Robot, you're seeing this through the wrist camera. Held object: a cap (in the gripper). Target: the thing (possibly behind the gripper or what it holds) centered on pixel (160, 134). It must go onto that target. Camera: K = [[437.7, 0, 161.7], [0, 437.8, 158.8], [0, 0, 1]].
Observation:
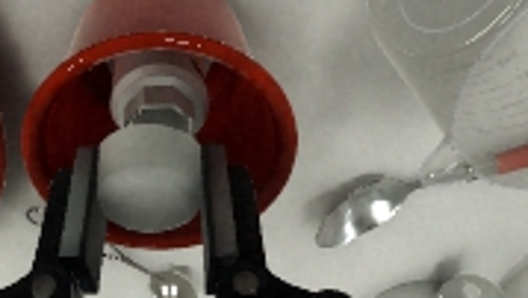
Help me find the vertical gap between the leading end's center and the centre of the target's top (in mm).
23.5

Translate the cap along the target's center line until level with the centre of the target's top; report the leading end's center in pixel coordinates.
(151, 117)

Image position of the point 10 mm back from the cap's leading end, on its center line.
(149, 189)

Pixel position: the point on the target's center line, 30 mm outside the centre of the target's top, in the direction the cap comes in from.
(161, 194)

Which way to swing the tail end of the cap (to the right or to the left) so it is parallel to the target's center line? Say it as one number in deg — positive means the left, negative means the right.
-1

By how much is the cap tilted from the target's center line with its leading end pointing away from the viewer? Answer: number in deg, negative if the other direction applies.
-11

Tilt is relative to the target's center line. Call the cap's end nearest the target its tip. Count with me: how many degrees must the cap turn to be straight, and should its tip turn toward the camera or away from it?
11 degrees, away from the camera.

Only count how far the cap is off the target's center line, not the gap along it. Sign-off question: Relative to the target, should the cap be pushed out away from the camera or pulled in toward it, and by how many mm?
Out away from the camera, 7.3 mm

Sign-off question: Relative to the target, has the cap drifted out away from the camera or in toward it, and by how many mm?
In toward the camera, 7.3 mm

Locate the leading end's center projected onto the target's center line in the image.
(161, 179)

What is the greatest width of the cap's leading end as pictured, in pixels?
108

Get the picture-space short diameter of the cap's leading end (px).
69

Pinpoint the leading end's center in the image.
(150, 161)

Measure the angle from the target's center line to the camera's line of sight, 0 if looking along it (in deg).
36

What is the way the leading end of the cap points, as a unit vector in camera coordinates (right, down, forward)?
[0.01, -0.77, 0.64]
